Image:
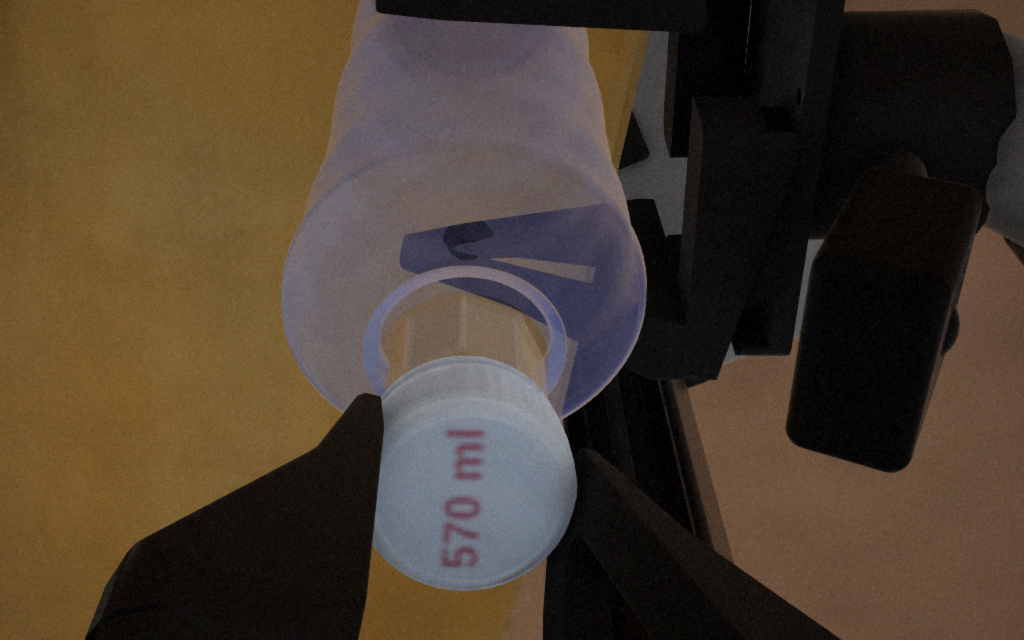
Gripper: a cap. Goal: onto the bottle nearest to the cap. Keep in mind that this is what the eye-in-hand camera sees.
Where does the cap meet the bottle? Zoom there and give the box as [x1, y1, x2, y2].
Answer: [230, 250, 560, 580]
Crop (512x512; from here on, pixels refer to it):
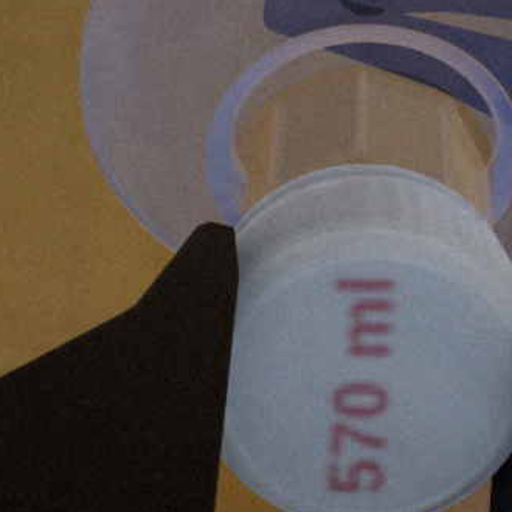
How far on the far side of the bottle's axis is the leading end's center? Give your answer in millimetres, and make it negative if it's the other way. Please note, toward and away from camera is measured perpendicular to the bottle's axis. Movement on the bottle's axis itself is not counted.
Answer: 1.8
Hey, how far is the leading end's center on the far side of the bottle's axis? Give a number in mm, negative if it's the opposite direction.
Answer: 1.8
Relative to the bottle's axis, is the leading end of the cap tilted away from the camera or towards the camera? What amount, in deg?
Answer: away, 14.0°
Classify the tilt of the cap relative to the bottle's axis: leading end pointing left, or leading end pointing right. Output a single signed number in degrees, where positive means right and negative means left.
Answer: -2.8
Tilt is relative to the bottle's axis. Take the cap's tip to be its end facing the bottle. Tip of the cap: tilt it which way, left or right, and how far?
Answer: 2.8° to the right
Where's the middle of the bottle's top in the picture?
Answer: (364, 251)
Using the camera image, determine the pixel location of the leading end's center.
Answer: (361, 302)
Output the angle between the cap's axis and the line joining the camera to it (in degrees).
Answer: 26.6°
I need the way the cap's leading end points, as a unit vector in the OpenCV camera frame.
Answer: [-0.08, -0.34, 0.94]
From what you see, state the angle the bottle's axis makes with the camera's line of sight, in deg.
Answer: 38.8°
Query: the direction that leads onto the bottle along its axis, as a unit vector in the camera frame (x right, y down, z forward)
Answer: [-0.03, -0.56, 0.83]
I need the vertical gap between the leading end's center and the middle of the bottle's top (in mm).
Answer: 6.2 mm
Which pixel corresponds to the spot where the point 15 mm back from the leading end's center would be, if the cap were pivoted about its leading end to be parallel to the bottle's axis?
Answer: (359, 402)
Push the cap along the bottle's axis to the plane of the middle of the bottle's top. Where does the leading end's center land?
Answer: (362, 264)
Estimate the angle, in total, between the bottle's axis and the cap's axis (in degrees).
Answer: 14.3°
